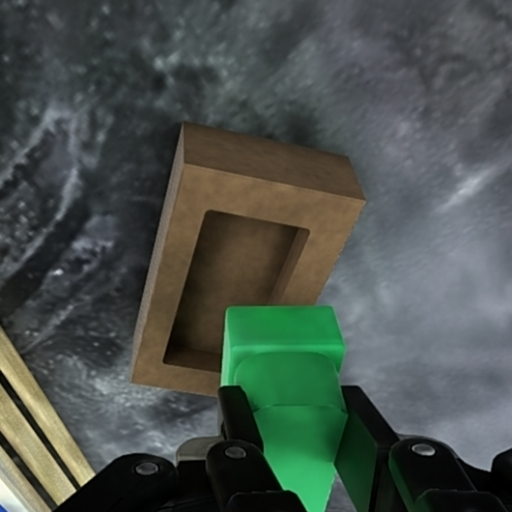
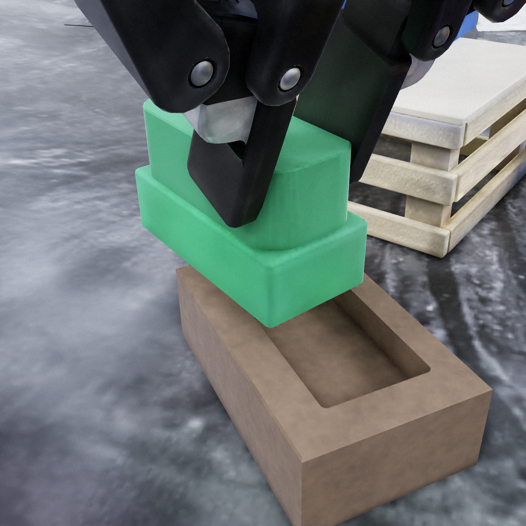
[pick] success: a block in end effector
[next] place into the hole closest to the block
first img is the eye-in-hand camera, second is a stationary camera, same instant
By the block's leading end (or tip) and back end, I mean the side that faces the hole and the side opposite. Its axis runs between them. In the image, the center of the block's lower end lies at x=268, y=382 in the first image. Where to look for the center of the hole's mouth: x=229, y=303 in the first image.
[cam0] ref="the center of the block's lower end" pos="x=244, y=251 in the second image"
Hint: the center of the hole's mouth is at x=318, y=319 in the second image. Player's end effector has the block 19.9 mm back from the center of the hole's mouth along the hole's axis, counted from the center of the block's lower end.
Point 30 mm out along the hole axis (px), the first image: x=235, y=367
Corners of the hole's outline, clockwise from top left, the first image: x=206, y=208, x=311, y=229, x=247, y=377, x=161, y=363
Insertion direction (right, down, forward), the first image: [0.01, -0.73, 0.69]
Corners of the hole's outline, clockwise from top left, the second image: x=224, y=278, x=315, y=254, x=433, y=370, x=323, y=409
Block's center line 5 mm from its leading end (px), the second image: x=244, y=236
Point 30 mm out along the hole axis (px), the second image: x=321, y=228
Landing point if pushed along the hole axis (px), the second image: x=247, y=309
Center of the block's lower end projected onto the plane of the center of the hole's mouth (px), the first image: x=263, y=341
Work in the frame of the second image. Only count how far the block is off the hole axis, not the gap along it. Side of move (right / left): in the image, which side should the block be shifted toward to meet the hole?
Right
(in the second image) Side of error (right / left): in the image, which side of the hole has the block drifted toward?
Left
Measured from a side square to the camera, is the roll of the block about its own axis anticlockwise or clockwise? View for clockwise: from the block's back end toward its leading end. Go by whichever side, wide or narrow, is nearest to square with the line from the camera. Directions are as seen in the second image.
Anticlockwise
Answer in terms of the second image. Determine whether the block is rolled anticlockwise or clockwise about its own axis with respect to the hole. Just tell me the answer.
Anticlockwise
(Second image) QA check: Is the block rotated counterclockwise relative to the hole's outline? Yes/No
Yes
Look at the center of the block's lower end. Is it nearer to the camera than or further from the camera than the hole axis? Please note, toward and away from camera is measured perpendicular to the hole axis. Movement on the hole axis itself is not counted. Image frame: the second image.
Further
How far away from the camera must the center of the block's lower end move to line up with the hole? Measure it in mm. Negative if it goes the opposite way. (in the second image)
-5
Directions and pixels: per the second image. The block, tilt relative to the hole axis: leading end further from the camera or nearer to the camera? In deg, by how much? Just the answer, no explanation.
1° further
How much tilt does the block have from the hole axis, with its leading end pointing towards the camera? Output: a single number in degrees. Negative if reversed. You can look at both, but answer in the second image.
-1
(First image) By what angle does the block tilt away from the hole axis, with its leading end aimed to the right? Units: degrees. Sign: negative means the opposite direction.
-1
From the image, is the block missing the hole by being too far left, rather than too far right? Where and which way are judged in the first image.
No
